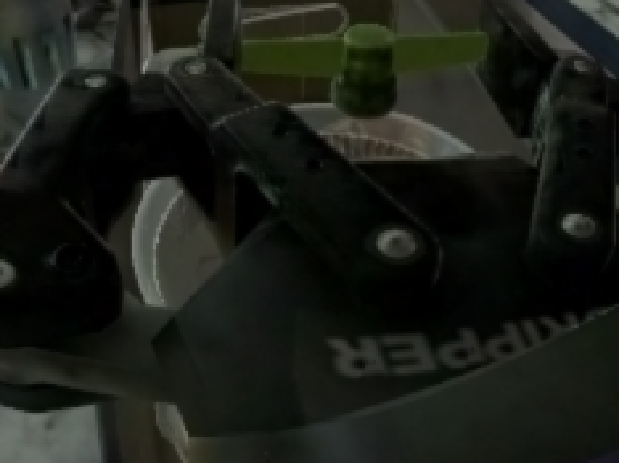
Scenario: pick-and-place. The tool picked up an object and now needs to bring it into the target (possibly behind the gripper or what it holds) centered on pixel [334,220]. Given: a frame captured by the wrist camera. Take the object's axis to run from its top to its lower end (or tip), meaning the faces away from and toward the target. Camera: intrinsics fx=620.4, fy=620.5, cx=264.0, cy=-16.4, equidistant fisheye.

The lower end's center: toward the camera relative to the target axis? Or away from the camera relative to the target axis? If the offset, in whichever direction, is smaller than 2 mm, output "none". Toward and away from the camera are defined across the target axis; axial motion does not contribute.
away
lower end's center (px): [363, 103]
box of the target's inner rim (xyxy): [143, 107, 519, 389]
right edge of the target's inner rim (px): [520, 231]
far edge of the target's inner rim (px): [347, 108]
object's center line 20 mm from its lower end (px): [369, 40]
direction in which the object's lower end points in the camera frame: [0.01, 0.90, 0.44]
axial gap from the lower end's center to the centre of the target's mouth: 34.6 mm
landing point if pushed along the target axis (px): [353, 194]
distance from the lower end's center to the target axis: 12.5 mm
